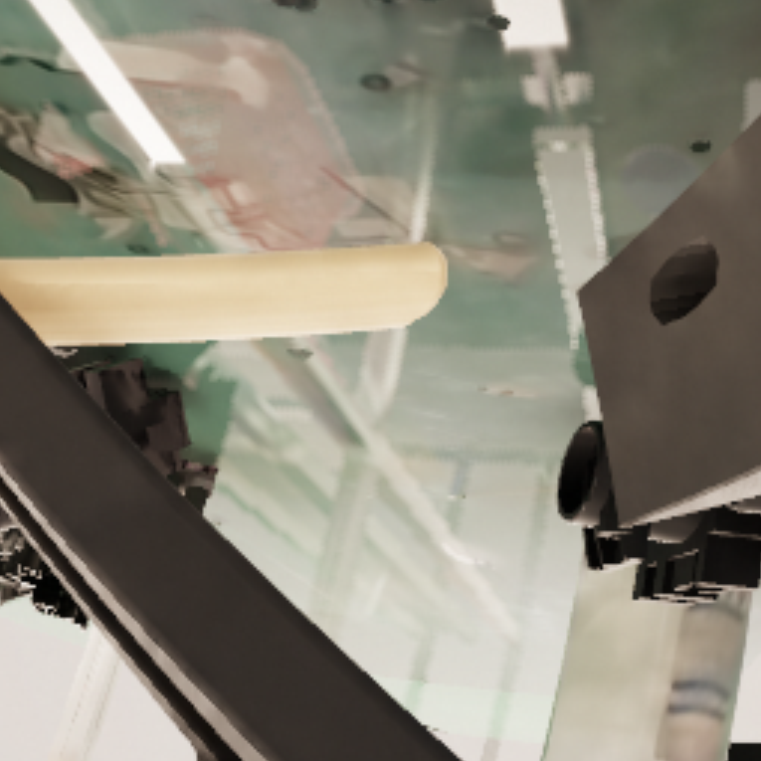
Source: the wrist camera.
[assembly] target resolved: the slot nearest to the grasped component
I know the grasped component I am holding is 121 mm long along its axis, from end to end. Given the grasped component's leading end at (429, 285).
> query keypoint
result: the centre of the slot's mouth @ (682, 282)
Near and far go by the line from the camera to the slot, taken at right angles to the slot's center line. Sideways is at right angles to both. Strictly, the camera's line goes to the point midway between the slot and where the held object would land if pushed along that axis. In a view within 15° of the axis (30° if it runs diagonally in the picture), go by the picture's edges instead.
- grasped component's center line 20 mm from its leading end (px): (241, 297)
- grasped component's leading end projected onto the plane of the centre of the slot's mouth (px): (669, 254)

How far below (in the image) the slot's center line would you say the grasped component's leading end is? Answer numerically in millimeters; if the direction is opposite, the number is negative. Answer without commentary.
-3

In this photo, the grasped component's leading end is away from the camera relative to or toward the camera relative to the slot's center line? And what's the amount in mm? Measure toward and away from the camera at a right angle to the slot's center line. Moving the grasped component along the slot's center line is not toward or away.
away, 2 mm

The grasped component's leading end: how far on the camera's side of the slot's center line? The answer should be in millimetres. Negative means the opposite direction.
-2
